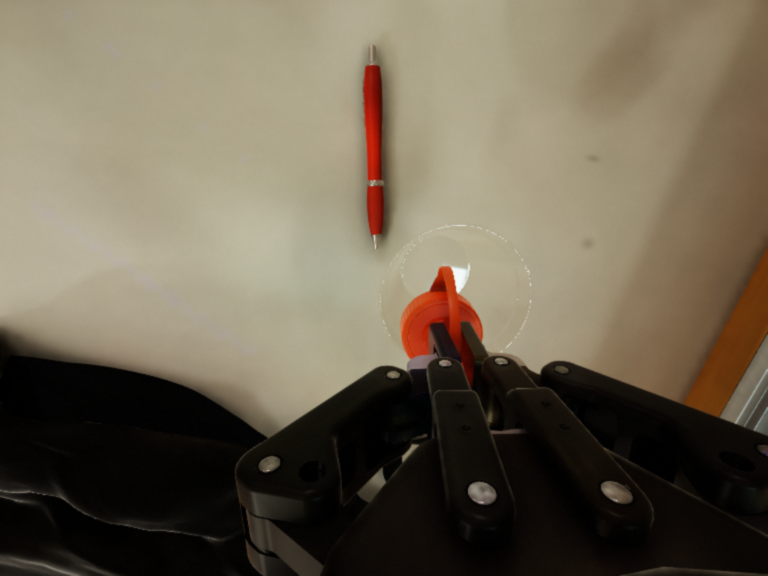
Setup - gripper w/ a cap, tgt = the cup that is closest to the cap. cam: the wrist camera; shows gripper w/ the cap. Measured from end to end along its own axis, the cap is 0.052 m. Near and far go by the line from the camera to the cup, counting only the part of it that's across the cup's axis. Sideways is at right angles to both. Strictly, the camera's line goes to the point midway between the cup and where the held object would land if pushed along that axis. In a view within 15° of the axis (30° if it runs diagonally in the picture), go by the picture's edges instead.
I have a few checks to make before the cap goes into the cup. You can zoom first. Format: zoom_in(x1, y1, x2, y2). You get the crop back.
zoom_in(220, 190, 560, 530)
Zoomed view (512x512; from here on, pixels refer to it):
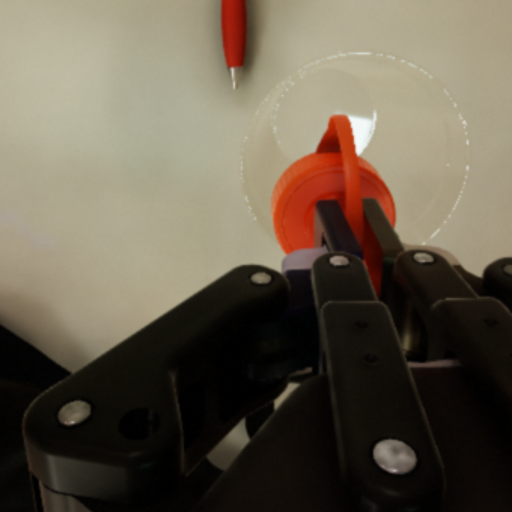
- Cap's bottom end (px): (329, 202)
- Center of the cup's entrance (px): (354, 167)
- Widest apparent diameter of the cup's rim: 227 px
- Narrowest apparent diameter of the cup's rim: 208 px
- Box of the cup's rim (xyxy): [243, 55, 466, 267]
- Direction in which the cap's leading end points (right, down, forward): [-0.01, -0.29, 0.96]
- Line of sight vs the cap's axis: 24 degrees
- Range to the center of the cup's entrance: 22.5 cm
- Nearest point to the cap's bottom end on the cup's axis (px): (369, 189)
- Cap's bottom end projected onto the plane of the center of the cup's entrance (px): (319, 179)
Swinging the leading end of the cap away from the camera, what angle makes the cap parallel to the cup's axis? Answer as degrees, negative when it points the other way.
0
